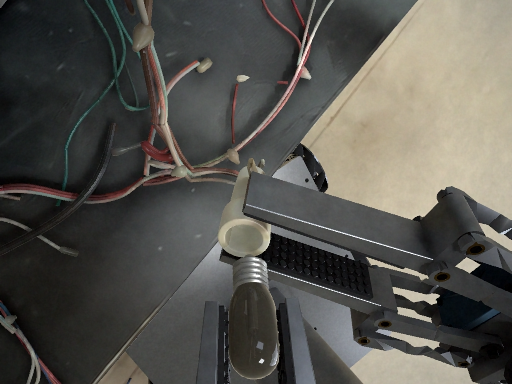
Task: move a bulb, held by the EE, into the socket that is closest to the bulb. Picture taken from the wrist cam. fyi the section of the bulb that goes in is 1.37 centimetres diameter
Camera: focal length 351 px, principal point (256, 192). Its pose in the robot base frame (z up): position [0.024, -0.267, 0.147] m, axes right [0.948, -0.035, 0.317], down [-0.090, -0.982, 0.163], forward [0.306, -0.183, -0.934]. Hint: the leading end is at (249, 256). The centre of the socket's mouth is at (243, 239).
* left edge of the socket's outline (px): (224, 237)
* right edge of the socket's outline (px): (262, 241)
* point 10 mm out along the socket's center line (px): (241, 257)
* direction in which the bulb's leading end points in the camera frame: [-0.06, -0.68, 0.73]
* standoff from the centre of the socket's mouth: 5 mm
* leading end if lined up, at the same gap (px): (242, 247)
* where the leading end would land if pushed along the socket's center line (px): (250, 248)

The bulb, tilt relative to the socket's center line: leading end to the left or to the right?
left

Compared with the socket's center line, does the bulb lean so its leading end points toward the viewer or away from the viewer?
toward

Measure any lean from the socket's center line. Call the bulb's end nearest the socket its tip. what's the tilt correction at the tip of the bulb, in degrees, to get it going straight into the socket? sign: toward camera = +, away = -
-7°

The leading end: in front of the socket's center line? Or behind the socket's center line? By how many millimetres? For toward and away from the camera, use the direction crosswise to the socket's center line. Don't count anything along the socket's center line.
behind, 5 mm

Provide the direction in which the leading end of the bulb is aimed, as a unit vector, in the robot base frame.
[0.23, 0.54, -0.81]

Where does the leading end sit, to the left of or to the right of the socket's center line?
right

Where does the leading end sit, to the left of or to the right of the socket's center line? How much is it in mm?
right, 3 mm

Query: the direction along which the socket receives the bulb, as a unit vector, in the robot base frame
[0.36, 0.41, -0.84]

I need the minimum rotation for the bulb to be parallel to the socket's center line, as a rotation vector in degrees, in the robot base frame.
[-7, -6, -6]

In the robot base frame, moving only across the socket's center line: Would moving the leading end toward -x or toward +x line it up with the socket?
-x
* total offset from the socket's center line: 6 mm
